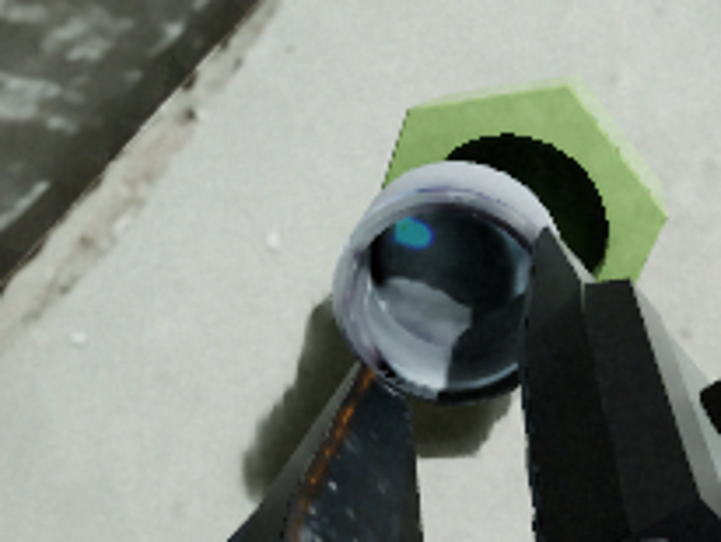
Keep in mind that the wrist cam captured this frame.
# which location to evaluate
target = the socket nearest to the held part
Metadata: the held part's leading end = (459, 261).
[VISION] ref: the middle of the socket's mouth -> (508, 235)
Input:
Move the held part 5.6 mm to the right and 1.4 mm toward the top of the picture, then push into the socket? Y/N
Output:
No. Tilt the held part's back end 4° to the left and 7° toward the top of the picture, pivoting on its leading end. Then make that move, and guide it straight in.
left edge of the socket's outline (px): (410, 232)
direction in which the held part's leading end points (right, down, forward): [0.07, -0.43, 0.90]
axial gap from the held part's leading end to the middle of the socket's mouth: 10.8 mm
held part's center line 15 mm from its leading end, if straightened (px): (436, 293)
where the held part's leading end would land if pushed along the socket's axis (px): (472, 243)
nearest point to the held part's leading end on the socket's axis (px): (497, 253)
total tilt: 8°
